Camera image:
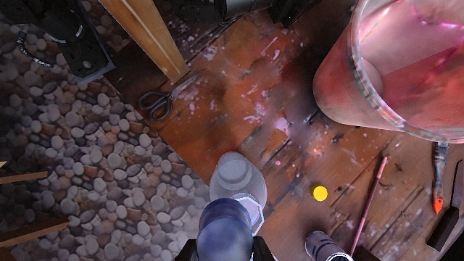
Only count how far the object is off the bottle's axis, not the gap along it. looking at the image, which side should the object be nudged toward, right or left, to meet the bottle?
right
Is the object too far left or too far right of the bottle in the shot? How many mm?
Left, 12.8 mm
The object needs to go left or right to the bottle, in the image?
Right
